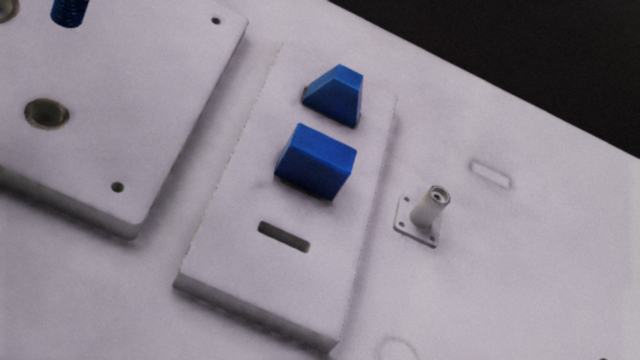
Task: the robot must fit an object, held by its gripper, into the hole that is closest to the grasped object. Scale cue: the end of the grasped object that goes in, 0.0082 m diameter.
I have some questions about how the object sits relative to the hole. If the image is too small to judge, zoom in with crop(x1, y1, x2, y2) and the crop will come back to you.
crop(0, 0, 180, 180)
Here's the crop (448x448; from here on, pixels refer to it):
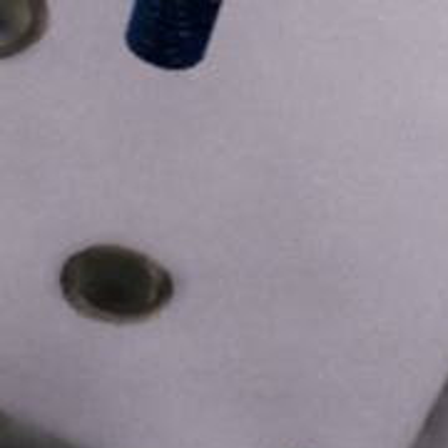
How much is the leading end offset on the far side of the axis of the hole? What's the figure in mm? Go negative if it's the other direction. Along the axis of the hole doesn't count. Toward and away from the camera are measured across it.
1.8
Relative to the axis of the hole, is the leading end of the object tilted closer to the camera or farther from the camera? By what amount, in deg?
closer, 2°
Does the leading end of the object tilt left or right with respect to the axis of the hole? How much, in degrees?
left, 5°
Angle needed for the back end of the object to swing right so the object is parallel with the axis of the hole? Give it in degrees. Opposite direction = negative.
-5
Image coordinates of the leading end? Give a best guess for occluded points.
(164, 44)
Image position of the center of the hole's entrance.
(116, 283)
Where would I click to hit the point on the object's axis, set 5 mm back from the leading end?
(176, 9)
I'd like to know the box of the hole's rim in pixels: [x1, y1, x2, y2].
[75, 254, 157, 313]
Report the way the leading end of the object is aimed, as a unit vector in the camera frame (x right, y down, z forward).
[-0.46, 0.60, 0.65]
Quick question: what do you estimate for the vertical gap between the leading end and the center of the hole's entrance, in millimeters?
36.5 mm
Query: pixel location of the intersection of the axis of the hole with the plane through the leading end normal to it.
(160, 55)
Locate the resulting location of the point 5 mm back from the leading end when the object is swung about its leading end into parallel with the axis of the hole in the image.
(171, 8)
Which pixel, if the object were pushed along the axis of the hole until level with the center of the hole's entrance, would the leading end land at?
(120, 273)
